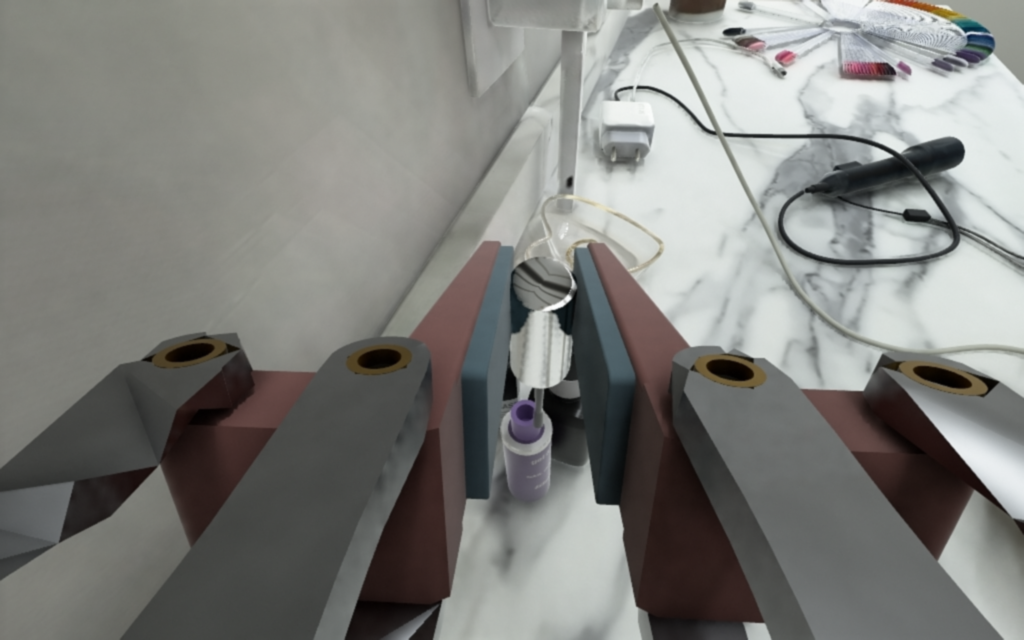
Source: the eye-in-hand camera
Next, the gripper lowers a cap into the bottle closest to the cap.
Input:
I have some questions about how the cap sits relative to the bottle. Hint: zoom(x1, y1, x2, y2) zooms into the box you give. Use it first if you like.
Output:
zoom(470, 350, 590, 470)
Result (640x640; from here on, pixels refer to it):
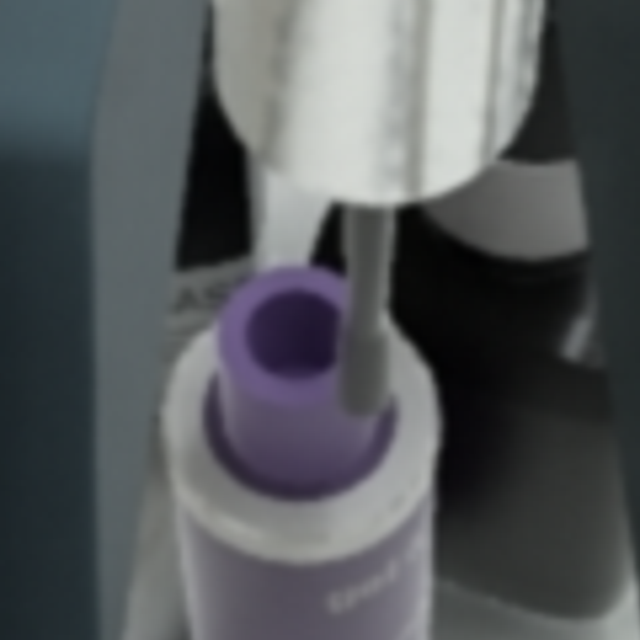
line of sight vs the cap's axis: 20°
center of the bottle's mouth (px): (296, 334)
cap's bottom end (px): (363, 390)
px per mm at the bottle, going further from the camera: 12.6
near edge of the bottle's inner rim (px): (297, 380)
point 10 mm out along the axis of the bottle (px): (292, 255)
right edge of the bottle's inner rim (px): (348, 333)
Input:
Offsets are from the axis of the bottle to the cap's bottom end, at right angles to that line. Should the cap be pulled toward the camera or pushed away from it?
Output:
pushed
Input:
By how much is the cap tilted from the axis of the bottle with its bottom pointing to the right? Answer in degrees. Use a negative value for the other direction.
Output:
-1
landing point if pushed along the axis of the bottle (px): (363, 403)
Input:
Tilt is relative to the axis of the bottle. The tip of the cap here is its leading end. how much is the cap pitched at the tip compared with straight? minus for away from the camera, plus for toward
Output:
-9°
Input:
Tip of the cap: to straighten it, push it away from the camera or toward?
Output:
Toward
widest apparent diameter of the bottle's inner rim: 104 px
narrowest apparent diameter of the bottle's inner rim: 90 px
